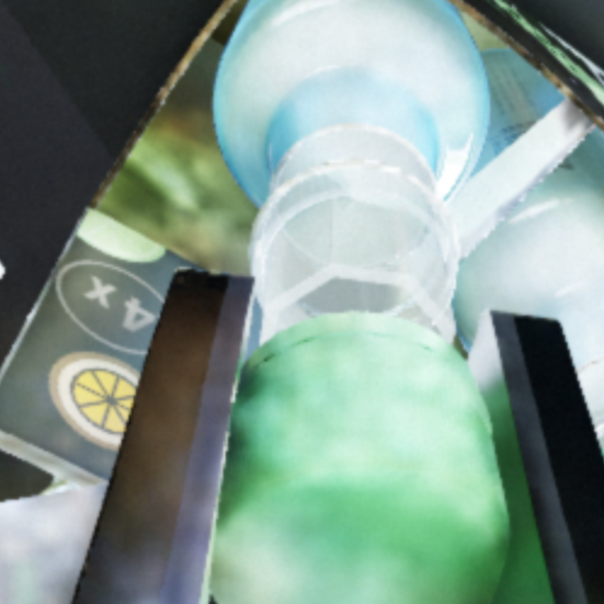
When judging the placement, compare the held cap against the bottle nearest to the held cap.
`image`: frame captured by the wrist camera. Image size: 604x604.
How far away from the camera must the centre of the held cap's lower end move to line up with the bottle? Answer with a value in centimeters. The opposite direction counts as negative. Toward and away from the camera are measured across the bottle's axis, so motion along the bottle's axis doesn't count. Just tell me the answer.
-0.43
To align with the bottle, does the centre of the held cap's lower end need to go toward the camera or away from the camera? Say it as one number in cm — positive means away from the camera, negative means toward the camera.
-0.43
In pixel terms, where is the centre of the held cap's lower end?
(355, 414)
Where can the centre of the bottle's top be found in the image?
(355, 349)
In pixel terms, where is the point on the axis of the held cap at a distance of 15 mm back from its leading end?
(357, 536)
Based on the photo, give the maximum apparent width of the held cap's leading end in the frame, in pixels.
251 px
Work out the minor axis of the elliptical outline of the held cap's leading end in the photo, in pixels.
191 px
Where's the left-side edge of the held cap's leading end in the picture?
(228, 416)
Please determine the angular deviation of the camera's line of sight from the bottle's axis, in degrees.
37 deg
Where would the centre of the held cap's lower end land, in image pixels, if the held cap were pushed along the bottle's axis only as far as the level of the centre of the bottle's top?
(354, 381)
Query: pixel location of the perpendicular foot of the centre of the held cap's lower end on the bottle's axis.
(355, 380)
